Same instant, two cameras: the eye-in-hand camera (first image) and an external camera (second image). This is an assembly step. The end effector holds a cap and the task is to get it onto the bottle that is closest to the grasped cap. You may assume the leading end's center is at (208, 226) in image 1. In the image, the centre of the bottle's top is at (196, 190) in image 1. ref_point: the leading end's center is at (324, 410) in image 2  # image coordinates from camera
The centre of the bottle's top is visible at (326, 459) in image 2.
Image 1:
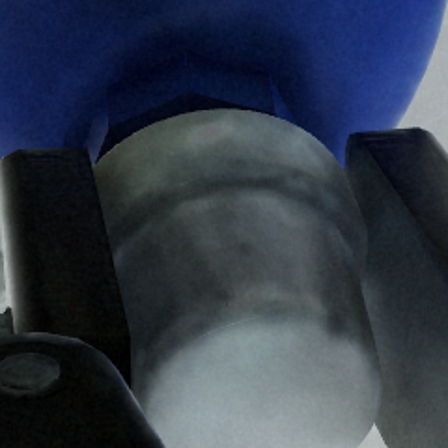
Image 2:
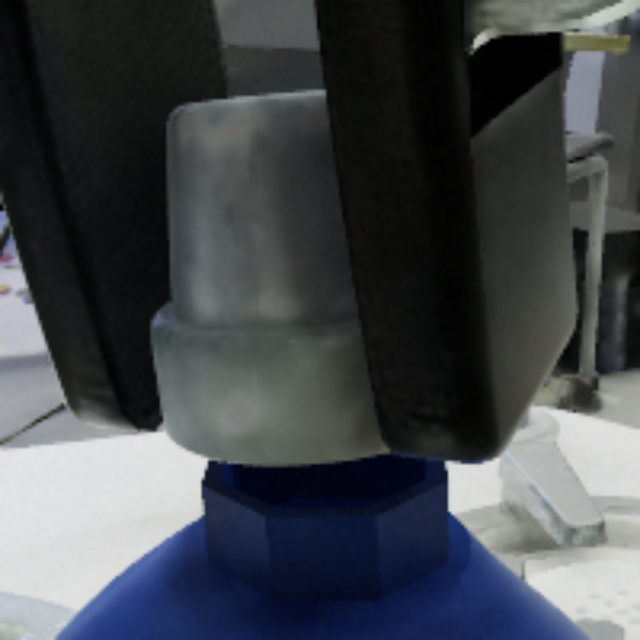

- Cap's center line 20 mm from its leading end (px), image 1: (253, 376)
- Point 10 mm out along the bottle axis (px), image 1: (204, 259)
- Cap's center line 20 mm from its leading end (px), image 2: (298, 144)
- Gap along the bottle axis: 3.3 mm
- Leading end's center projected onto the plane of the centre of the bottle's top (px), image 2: (326, 451)
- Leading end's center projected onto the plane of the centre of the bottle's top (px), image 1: (205, 204)
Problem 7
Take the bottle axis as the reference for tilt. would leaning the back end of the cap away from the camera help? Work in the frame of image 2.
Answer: no
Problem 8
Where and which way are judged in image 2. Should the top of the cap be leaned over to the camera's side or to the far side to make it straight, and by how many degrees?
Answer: To the camera's side, 3 degrees.
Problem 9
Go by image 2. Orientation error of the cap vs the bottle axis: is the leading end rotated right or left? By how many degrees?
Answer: Right, 5°
